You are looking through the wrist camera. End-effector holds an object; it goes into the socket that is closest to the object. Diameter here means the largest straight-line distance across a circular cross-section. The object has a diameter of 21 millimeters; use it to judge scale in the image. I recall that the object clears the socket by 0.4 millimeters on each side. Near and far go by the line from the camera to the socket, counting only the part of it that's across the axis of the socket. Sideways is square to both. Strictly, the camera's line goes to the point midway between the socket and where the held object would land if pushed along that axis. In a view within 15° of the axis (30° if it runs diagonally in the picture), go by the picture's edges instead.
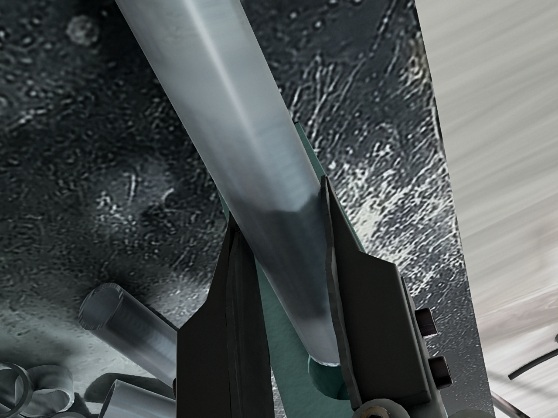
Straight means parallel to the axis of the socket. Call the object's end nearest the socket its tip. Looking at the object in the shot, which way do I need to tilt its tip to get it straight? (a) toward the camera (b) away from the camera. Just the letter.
b
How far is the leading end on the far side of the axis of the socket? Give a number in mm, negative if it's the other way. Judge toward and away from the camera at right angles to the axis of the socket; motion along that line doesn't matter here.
5.4
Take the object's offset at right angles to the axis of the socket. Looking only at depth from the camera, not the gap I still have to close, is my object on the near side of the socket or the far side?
It's on the far side.
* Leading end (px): (343, 334)
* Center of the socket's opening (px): (347, 359)
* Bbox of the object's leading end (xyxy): [306, 305, 381, 366]
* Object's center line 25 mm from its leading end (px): (309, 267)
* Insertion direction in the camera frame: [0.34, 0.61, 0.71]
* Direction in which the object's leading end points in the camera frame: [0.38, 0.77, 0.51]
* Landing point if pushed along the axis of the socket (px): (346, 339)
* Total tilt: 15.2°
